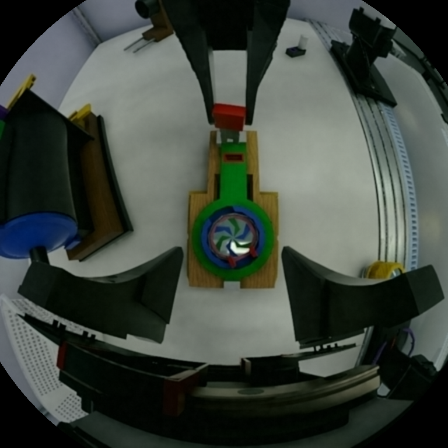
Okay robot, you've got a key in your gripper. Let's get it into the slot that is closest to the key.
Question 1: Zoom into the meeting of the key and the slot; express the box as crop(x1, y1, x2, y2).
crop(160, 90, 260, 190)
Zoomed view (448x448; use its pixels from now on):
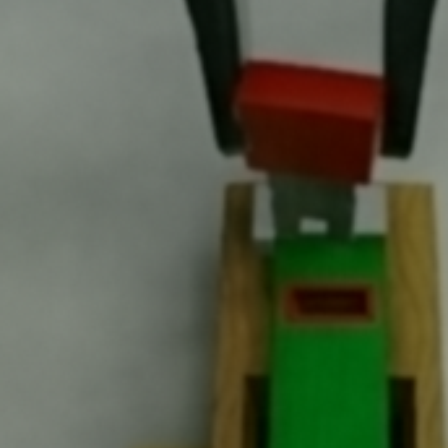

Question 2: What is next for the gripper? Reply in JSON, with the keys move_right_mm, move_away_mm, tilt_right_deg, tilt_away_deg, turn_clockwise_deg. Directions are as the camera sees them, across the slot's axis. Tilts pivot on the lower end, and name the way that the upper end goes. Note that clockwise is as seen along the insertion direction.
{"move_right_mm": 2.8, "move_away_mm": -0.1, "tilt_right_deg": 0, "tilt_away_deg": 3, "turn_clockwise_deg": -10}

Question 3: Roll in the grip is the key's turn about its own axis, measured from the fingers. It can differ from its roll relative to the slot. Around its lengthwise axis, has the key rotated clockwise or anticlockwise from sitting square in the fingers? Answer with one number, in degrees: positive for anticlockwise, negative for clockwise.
-10

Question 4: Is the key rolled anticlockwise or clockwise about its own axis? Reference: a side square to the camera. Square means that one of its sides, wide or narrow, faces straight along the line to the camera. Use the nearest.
clockwise

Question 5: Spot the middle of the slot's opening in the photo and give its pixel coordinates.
(329, 302)

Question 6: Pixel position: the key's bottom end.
(315, 237)

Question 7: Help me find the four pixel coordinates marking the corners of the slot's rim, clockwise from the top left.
(293, 290), (365, 291), (365, 315), (293, 314)

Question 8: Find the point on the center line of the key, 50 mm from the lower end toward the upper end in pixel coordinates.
(310, 93)

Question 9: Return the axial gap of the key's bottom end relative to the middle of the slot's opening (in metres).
0.0323 m

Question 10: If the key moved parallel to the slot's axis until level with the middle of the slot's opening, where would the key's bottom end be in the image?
(317, 302)

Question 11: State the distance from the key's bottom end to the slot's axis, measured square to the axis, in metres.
0.0028 m
